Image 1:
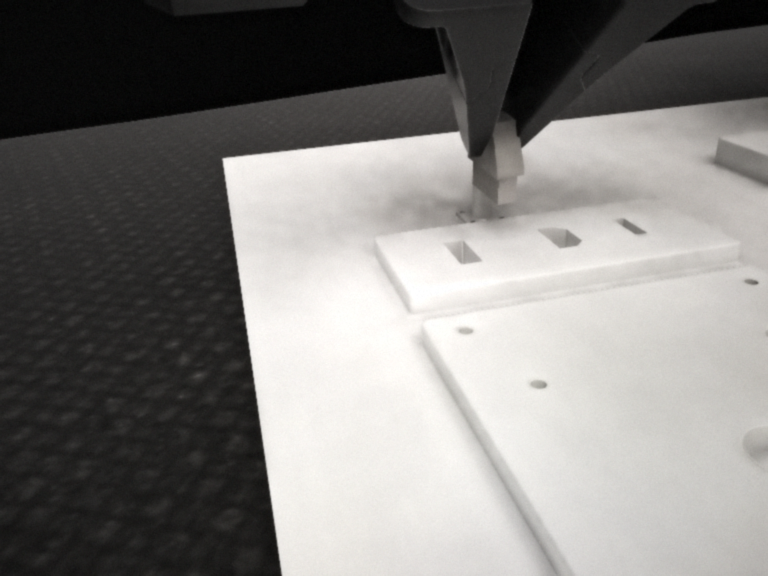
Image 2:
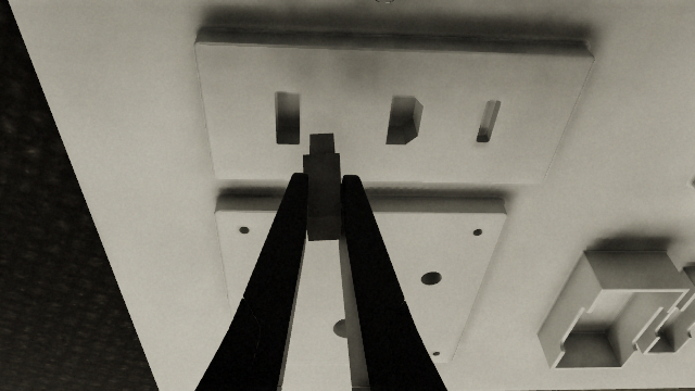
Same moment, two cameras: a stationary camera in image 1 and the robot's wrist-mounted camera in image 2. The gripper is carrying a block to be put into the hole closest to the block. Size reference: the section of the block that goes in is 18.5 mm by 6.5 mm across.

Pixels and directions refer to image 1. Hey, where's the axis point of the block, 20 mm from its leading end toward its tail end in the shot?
(496, 134)

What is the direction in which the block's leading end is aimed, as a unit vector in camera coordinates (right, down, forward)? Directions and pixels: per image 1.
[0.03, 0.85, 0.53]

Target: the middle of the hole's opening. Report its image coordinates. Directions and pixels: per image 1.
(462, 251)

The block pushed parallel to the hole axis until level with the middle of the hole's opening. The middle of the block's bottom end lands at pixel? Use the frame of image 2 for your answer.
(323, 119)

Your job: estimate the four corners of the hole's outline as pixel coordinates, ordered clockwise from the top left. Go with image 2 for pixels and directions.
(274, 91), (299, 92), (299, 144), (276, 144)

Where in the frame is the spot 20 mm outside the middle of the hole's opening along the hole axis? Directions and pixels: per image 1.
(462, 195)

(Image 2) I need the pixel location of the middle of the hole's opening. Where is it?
(287, 119)

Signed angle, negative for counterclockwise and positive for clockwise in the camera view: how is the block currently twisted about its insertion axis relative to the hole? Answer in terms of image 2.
-6°

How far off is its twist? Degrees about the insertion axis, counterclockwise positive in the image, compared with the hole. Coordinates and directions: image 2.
+6

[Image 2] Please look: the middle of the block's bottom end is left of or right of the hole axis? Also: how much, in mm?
Right, 11.1 mm

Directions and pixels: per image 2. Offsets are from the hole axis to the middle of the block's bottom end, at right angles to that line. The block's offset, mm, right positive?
11.1 mm

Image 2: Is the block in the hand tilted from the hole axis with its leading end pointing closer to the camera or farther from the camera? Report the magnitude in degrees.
Closer, 6°

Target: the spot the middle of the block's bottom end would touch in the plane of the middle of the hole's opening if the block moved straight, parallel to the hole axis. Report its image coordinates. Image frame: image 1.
(492, 246)

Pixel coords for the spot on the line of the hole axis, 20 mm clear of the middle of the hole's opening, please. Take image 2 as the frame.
(285, 159)

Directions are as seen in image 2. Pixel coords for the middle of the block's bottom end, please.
(324, 158)

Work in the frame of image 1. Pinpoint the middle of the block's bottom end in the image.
(493, 192)

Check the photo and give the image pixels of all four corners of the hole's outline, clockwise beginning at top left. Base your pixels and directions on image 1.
(442, 242), (462, 239), (482, 260), (461, 264)

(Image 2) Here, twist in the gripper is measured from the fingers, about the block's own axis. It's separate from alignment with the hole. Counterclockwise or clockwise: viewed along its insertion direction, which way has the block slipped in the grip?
It has slipped counterclockwise in the grip.

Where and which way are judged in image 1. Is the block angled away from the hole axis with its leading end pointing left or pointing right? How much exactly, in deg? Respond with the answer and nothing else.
Left, 2°

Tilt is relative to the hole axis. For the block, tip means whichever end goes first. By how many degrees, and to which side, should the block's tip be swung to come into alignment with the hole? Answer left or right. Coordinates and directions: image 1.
2 degrees, right
